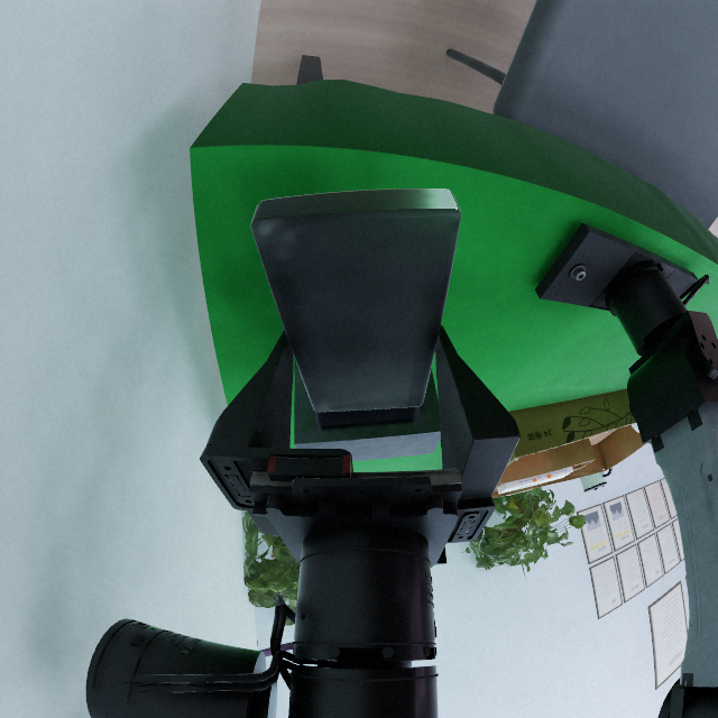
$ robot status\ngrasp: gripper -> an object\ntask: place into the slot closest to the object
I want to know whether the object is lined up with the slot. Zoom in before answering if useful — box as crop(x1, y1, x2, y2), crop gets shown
crop(240, 120, 610, 490)
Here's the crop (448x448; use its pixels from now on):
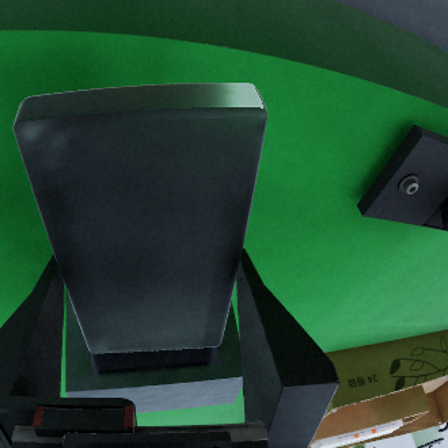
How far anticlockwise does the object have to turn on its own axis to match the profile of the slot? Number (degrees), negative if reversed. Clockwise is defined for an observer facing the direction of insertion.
2.4
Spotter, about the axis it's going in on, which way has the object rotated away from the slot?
Clockwise
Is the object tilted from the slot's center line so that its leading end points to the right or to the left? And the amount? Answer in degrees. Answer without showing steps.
right, 1.3 degrees
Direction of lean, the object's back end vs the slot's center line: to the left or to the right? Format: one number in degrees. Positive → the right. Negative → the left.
-1.3
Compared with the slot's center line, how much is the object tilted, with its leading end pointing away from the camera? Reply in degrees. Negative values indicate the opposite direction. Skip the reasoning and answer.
0.0
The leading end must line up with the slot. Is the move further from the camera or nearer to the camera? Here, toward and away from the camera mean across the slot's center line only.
nearer
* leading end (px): (154, 338)
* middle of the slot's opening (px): (154, 355)
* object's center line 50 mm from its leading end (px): (151, 294)
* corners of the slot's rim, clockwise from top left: (90, 346), (214, 336), (219, 364), (91, 375)
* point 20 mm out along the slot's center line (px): (154, 342)
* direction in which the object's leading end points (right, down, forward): [0.05, 0.55, 0.84]
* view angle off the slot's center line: 24.4 degrees
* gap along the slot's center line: 18 mm
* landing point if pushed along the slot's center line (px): (154, 351)
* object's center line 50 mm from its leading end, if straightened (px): (154, 293)
